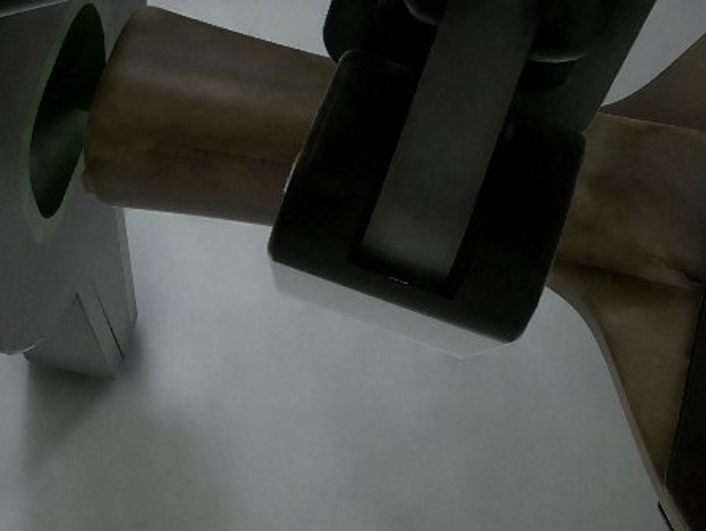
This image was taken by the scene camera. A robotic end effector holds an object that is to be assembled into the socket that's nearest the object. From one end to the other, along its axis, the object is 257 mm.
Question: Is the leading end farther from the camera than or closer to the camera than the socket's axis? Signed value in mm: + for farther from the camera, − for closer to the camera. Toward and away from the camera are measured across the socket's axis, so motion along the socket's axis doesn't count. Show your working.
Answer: Leading end at (115,102), socket at (69,111)
Gap along the axis ≈ 6.3 mm
Pushed straight in, it lands at (80,95)
Its miss has a component of 7.7 px farther from the camera
Scale that way ≈ 1.78 px/mm
Offset = 7.7 / 1.78 = 4.3 mm
Answer: 4.3

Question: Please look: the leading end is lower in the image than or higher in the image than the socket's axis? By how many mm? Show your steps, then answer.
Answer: Leading end at (115,102), socket at (69,111)
Gap along the axis ≈ 6.3 mm
Pushed straight in, it lands at (80,95)
Its miss has a component of 18.4 px up in the image
Scale that way ≈ 6.02 px/mm
Offset = 18.4 / 6.02 = 3.1 mm
Answer: higher, 3.1 mm

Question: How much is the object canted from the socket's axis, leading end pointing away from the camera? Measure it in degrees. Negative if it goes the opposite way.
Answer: 2

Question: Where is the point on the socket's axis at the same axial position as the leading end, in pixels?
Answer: (105,119)

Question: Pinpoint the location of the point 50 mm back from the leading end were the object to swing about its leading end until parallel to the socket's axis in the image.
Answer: (404,165)

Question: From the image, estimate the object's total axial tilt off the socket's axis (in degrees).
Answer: 2 degrees

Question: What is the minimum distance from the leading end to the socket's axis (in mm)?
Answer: 5.3 mm
